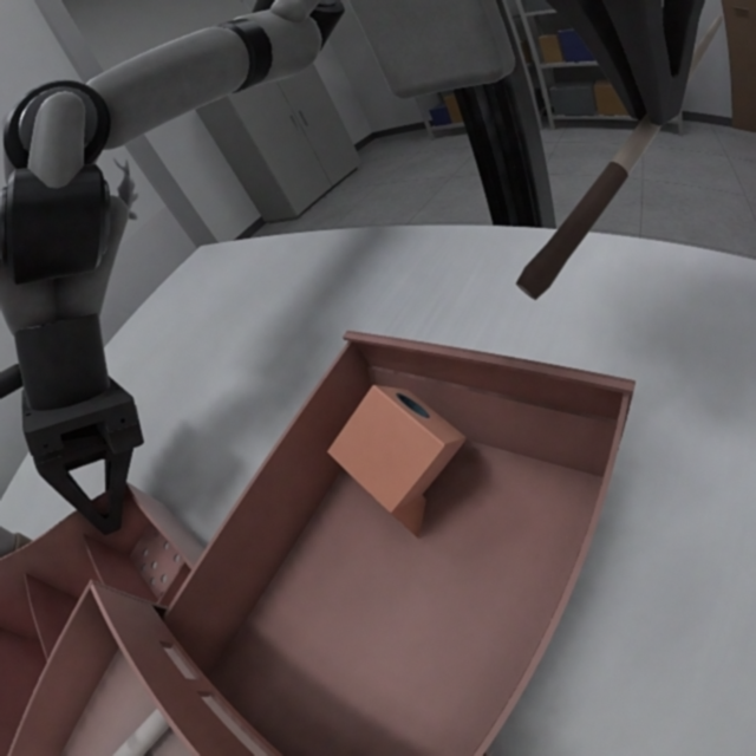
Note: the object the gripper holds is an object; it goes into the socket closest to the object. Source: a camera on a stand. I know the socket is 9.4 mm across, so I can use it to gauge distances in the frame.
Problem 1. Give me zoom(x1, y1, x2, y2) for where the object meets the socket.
zoom(320, 180, 690, 550)
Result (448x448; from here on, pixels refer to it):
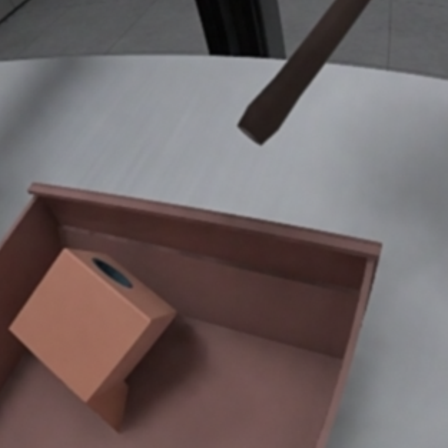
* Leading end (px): [249, 135]
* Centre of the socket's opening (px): [112, 272]
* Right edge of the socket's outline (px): [129, 285]
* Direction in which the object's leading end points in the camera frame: [-0.60, 0.75, 0.28]
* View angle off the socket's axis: 78 deg

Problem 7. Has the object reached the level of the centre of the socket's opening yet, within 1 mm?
No
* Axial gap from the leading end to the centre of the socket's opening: 42 mm
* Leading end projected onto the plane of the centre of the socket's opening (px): [136, 294]

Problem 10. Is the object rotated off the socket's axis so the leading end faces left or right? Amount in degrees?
5 deg left

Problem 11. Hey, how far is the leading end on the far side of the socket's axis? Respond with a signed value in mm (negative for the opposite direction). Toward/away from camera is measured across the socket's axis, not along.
-4

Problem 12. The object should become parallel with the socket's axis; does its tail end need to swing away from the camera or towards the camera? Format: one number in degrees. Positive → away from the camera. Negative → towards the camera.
4

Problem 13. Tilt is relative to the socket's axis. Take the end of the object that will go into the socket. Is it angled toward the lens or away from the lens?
Away from the lens
